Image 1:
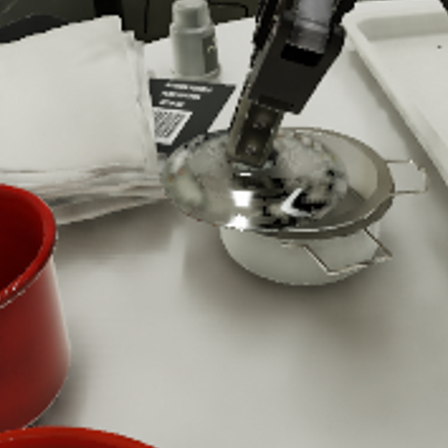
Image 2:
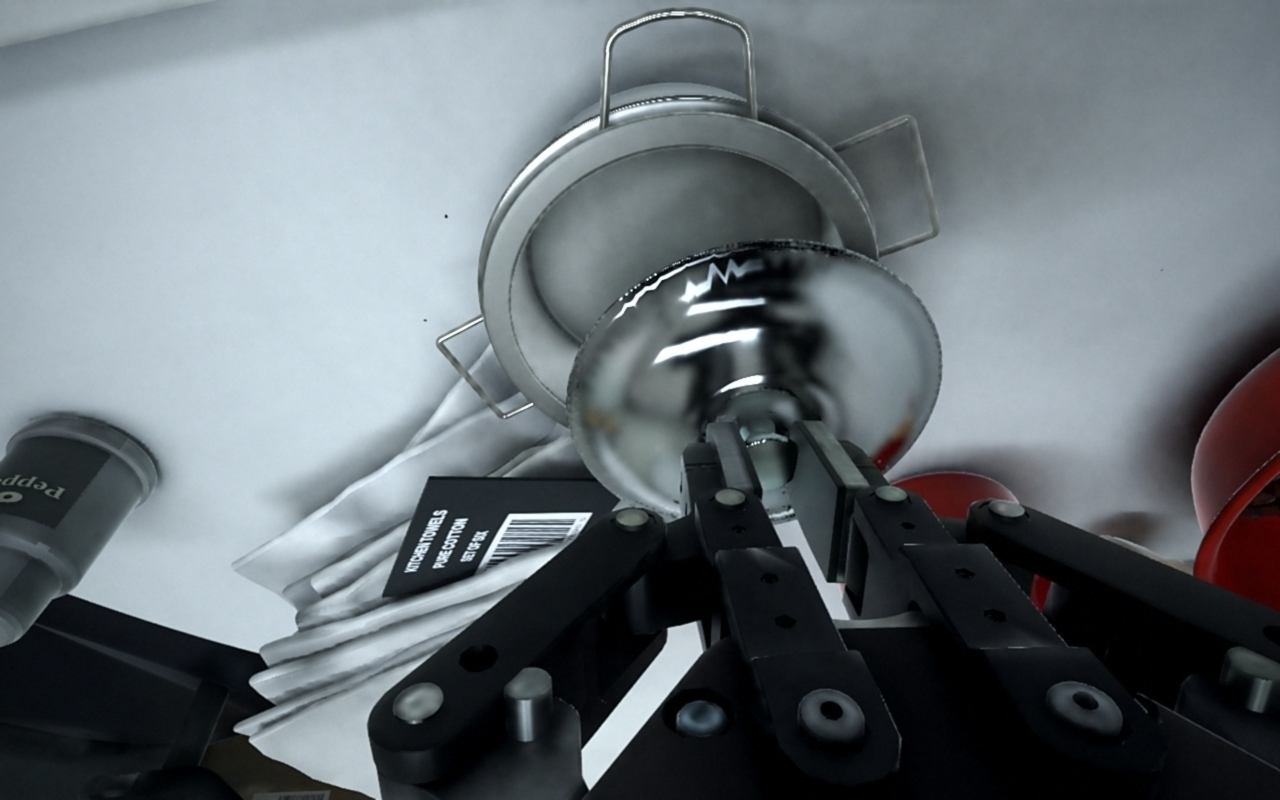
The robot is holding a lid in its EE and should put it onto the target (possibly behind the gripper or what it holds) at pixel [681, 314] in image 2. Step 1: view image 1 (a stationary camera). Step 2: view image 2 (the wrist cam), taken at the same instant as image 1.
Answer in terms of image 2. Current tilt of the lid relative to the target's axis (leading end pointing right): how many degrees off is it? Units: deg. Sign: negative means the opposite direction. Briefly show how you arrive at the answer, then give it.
Leading end at [752, 407]
20 mm back along its center line: [765, 461]
If it were straight, that would be at [765, 462]
The difference has a component of 0.3 px left
At about 4.23 px/mm, that's 0.3 / 4.23 = 0.1 mm
Its back end leans asin(0.1 / 20) = 0° that way
Answer: 0
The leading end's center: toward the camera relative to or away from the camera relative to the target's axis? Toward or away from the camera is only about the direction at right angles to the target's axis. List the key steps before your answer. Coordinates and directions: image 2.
Image 2: leading end at [752, 407], target at [681, 314]
Image 1: leading end at [252, 172], target at [295, 170]
Let g be the gap along the axis, d the offset away from image 2's camera, and s the offset to the right in image 2
s ≈ 12.8 mm
In image 2 it looks 26.7 mm out along the axis: 0.56 g + 0.82 d - 0.05 s = 26.7
In image 1 it looks -1.4 mm out along the axis: 0.83 g - 0.13 d - 0.55 s = -1.4
Solving: g = 10.9 mm, d = 25.9 mm
Answer: away
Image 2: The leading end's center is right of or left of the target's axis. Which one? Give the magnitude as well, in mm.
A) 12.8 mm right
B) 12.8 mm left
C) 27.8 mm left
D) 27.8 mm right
A
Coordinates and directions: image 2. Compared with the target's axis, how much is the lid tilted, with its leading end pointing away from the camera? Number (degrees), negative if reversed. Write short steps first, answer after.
If it were straight, the lid would be seen about 43° from end-on
It's seen about 42° from end-on
Its back end leans 43 - 42 = 1° toward the camera, so its leading end points away from the camera
Answer: 1
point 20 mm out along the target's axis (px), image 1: [295, 139]
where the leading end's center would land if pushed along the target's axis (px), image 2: [745, 381]
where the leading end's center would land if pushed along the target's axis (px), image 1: [253, 189]
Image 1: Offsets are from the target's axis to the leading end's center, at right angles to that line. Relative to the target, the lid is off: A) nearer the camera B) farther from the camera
A
